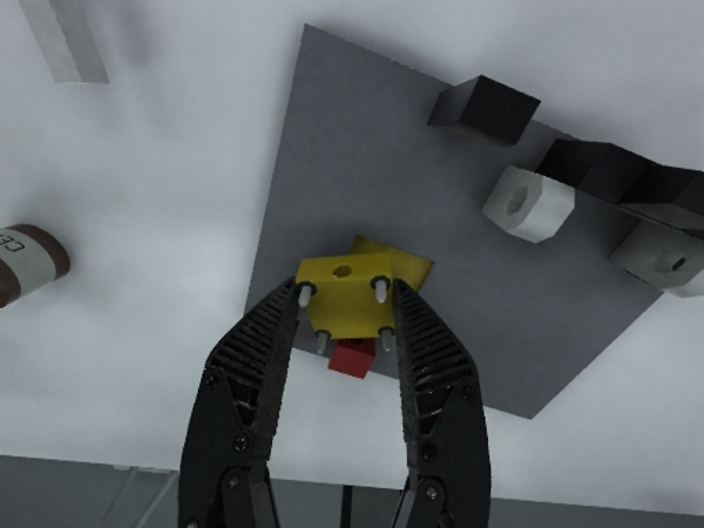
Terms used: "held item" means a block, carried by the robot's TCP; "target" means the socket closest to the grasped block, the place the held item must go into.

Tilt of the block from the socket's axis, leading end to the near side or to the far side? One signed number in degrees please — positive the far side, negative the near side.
-12

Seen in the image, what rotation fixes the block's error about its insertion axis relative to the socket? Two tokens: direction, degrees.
clockwise 27

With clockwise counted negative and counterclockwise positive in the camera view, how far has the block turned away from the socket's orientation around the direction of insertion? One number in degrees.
+27°

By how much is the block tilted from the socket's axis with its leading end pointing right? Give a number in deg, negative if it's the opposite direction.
0

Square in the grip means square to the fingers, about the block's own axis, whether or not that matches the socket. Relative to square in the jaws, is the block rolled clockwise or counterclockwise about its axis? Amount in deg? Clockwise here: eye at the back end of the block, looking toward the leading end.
9° counterclockwise

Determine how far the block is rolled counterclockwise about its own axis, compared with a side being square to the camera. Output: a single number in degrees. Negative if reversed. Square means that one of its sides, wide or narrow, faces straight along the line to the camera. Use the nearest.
13

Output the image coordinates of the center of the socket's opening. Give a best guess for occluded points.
x=380, y=283

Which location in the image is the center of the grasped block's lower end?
x=351, y=286

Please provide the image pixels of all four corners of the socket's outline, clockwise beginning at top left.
x=356, y=234, x=436, y=262, x=401, y=325, x=330, y=302

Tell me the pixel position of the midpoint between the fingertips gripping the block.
x=347, y=274

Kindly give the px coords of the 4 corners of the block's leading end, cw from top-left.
x=302, y=258, x=388, y=250, x=394, y=311, x=321, y=315

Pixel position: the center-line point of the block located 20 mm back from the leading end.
x=349, y=313

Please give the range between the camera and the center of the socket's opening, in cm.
16.7 cm

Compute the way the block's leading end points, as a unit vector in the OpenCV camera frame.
[0.07, -0.62, 0.78]

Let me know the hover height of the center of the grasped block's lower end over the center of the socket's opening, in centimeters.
0.69

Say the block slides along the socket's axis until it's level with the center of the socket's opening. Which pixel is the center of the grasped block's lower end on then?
x=352, y=280

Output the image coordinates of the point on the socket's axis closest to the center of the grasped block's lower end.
x=380, y=289
